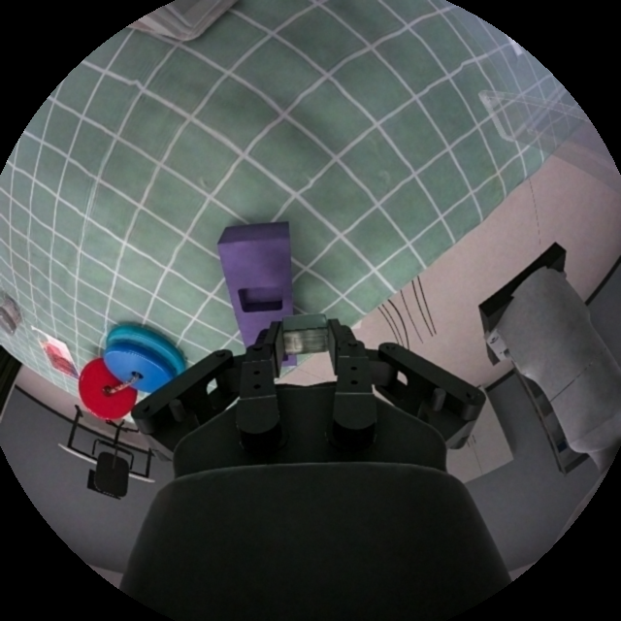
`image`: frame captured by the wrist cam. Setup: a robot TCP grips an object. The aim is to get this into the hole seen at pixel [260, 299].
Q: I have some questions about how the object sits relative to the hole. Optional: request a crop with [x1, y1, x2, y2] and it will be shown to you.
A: [220, 210, 410, 400]
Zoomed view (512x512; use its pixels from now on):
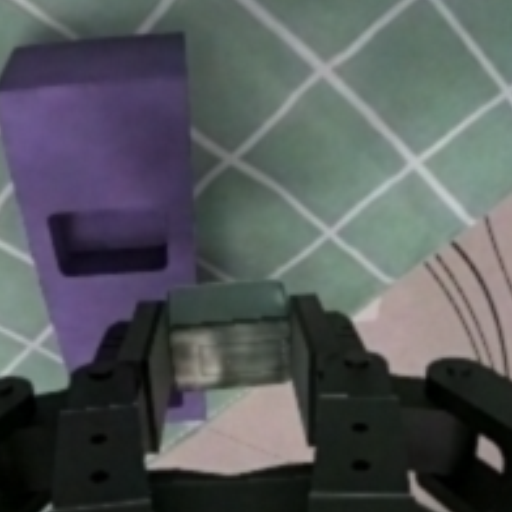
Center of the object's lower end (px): [226, 313]
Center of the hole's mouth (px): [109, 243]
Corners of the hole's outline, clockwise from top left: [45, 214], [163, 205], [169, 270], [61, 277]
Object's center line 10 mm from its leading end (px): [229, 336]
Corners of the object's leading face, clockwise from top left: [165, 284], [282, 274], [283, 340], [174, 349]
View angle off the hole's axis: 40 degrees
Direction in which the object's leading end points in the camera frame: [-0.08, -0.53, 0.84]
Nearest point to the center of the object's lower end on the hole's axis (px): [105, 292]
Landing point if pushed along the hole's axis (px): [220, 264]
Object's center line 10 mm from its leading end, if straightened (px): [230, 341]
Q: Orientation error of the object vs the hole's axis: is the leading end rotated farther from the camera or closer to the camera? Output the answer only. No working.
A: Farther
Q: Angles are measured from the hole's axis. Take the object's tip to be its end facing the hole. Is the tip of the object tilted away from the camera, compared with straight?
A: Yes
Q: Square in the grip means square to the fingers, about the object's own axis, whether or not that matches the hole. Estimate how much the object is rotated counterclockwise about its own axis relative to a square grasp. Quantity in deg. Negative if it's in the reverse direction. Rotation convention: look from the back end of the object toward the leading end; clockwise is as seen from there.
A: 1
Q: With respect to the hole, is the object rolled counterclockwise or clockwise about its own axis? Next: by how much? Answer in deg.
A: 2 degrees counterclockwise
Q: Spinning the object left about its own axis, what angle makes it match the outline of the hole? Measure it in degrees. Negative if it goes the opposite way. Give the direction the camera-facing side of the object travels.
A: -2
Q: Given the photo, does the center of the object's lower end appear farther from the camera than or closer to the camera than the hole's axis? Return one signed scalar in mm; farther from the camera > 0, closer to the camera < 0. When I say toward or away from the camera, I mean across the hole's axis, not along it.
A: 9
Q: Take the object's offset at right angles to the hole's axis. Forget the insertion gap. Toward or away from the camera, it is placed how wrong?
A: Too far away from the camera
